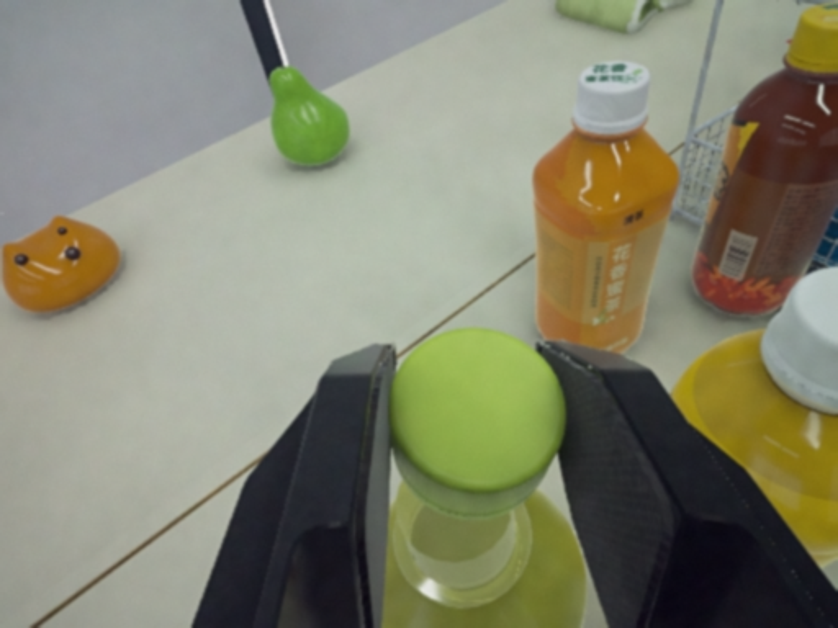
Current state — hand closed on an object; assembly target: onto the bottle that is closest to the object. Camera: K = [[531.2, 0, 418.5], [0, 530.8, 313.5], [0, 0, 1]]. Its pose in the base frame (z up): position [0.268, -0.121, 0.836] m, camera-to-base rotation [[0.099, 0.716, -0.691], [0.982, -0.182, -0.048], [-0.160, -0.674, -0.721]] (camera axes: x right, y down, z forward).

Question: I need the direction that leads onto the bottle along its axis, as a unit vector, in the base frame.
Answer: [0.00, 0.00, -1.00]

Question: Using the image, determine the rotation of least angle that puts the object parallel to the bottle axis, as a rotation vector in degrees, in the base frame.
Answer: [7, -11, 0]

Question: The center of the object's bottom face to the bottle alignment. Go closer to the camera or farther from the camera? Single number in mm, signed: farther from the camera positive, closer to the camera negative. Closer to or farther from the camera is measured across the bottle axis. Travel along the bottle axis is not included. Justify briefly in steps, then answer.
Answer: Bottom at [469, 439], bottle at [453, 500]
Gap along the axis ≈ 15.7 mm
Pushed straight on, it lands at [476, 477]
Its miss has a component of 17.9 px farther from the camera
Scale that way ≈ 4.61 px/mm
Offset = 17.9 / 4.61 = 3.9 mm
So: -3.9

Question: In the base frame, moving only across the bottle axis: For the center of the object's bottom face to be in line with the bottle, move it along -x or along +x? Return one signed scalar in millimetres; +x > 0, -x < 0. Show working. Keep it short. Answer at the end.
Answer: Move right ≈ -5.7 mm, along [-0.05, 1.00, 0.00]
Move farther from the camera ≈ -3.9 mm, along [-1.00, -0.05, 0.00]
x: -5.7 × -0.05 + -3.9 × -1.0 = 4.2 mm
So: 4.2

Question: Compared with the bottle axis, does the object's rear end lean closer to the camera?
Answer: Yes

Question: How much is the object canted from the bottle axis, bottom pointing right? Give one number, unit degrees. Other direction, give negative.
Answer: -7

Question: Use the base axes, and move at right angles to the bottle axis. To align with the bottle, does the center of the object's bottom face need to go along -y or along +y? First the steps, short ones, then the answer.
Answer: Move right ≈ -5.7 mm, along [-0.05, 1.00, 0.00]
Move farther from the camera ≈ -3.9 mm, along [-1.00, -0.05, 0.00]
y: -5.7 × 1.0 + -3.9 × -0.05 = -5.5 mm
So: -y
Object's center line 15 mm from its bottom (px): [475, 407]
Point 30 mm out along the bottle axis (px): [432, 423]
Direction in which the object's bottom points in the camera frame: [0.02, 0.55, 0.84]
